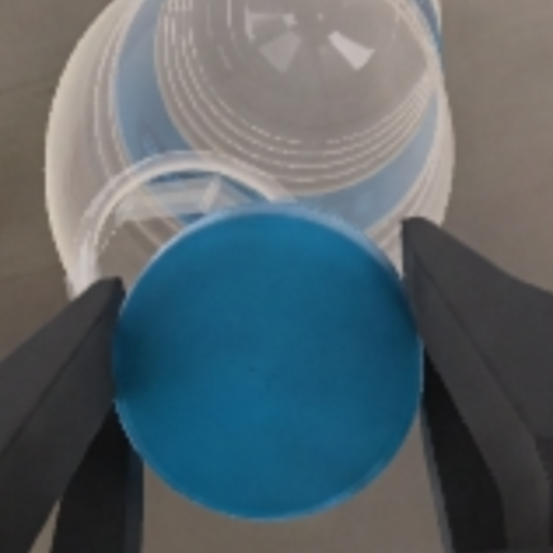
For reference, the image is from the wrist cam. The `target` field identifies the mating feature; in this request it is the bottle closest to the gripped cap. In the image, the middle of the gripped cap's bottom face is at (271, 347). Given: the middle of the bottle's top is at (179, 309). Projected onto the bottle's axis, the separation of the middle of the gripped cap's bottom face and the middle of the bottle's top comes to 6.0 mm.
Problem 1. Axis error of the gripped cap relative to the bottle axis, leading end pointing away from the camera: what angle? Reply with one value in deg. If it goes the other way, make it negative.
12
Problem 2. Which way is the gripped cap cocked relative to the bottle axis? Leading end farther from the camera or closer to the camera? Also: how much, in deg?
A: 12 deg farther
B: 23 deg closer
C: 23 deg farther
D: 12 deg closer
A
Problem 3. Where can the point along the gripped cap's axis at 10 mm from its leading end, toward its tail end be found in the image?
(267, 364)
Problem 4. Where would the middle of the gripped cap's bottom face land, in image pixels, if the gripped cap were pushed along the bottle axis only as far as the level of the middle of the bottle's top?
(276, 328)
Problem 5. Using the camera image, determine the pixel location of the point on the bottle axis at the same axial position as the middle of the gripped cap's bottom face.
(171, 328)
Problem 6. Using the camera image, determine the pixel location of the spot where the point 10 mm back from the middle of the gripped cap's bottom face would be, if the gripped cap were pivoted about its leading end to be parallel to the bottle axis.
(261, 382)
